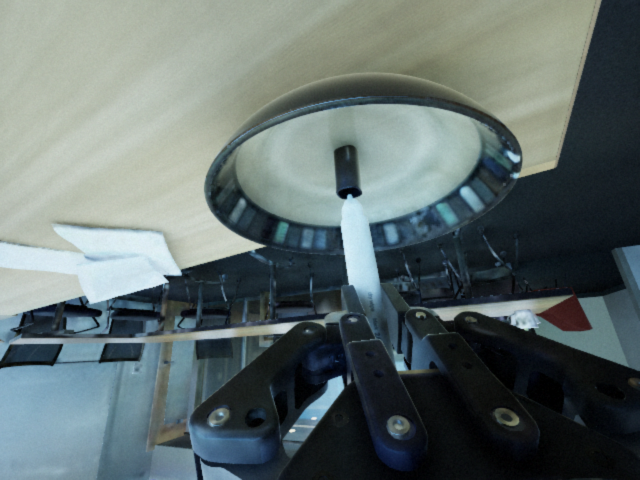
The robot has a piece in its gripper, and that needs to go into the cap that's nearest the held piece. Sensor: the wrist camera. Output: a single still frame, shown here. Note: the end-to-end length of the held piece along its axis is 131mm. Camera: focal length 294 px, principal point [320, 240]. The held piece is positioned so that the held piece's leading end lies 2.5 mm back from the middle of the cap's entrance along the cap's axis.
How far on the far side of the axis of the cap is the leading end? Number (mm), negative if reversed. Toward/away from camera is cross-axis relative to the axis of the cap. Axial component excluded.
-1.6

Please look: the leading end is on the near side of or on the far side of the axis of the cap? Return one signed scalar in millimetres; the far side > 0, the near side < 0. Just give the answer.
-1.6

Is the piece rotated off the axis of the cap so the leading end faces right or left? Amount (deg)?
3.3 degrees left

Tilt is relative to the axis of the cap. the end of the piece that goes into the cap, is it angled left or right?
left

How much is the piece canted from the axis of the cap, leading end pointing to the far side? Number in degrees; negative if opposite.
12.2
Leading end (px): [349, 195]
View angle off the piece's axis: 49.5 degrees
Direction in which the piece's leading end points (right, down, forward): [-0.07, -0.84, 0.54]
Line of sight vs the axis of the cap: 61.2 degrees
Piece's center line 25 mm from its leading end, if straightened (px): [352, 227]
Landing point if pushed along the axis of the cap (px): [349, 192]
